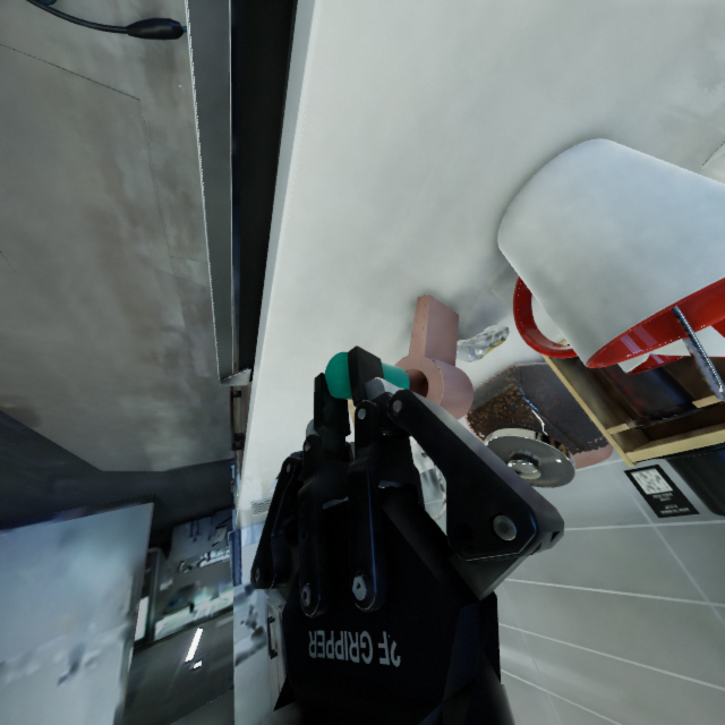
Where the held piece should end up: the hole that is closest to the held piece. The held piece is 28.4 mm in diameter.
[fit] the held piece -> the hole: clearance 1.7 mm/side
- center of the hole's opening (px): (411, 387)
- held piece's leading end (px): (393, 384)
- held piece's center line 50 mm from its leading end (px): (351, 376)
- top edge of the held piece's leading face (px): (396, 366)
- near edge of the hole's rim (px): (428, 390)
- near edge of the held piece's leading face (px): (409, 387)
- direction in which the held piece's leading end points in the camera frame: [0.62, 0.16, 0.76]
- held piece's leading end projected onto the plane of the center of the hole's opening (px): (412, 387)

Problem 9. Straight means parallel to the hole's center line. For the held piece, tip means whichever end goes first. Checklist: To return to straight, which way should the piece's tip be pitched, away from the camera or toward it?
The tip should be pitched 7° toward the camera.
